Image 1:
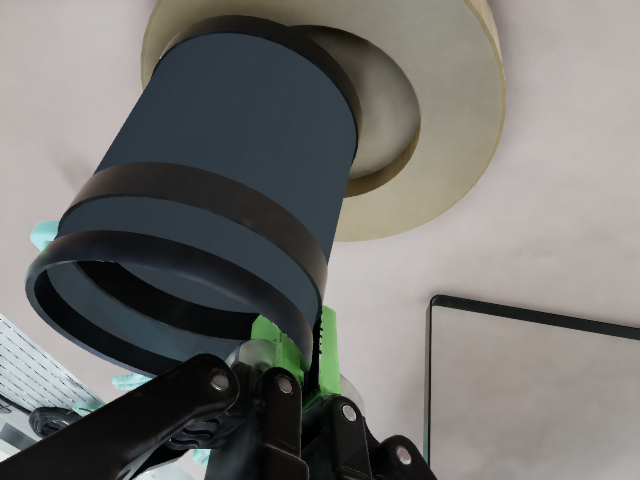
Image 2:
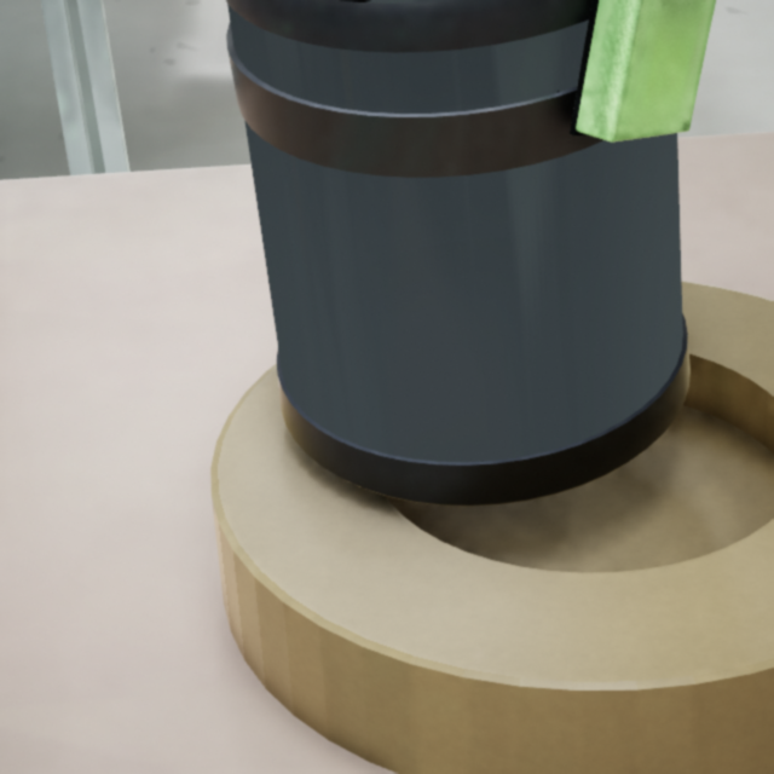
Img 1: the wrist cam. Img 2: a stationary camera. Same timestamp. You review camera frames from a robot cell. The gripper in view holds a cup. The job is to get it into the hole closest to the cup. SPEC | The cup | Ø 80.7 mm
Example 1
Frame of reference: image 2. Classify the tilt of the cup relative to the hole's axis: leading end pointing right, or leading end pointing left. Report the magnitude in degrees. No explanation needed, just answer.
Right, 3°
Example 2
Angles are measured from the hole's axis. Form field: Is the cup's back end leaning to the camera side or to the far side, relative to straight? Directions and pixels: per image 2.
The back end leans 5° to the camera side.
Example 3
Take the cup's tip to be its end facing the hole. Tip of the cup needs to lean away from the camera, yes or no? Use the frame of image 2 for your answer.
No
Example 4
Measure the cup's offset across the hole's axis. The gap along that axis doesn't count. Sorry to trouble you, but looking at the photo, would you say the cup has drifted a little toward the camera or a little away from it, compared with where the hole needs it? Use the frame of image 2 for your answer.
away
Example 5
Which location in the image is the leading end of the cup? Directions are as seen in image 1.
(260, 111)
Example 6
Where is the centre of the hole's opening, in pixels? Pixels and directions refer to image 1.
(316, 124)
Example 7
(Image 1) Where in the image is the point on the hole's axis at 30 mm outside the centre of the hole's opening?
(303, 173)
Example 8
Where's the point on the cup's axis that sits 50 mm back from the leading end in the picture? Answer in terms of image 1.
(221, 209)
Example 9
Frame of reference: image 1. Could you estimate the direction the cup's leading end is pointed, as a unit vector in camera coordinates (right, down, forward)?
[0.19, -0.79, 0.58]
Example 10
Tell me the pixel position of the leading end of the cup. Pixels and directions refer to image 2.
(483, 381)
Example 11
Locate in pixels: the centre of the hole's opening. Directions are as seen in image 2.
(585, 444)
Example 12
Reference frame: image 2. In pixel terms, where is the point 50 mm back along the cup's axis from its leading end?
(464, 158)
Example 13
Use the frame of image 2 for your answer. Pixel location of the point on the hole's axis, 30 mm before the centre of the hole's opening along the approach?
(586, 308)
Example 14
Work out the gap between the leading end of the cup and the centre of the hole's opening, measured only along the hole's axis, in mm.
8 mm
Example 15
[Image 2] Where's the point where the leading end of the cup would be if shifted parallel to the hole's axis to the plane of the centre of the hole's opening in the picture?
(484, 414)
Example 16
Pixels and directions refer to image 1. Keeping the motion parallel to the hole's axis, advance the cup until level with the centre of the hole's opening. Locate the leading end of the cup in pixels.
(264, 100)
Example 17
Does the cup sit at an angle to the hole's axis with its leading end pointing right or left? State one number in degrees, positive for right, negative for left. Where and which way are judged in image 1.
1
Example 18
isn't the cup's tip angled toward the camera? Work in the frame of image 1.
yes
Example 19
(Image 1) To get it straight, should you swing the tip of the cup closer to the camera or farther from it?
farther
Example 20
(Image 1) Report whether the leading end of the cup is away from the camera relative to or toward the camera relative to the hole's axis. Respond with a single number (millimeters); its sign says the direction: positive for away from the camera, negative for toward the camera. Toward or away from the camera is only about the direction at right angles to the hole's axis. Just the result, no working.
-3
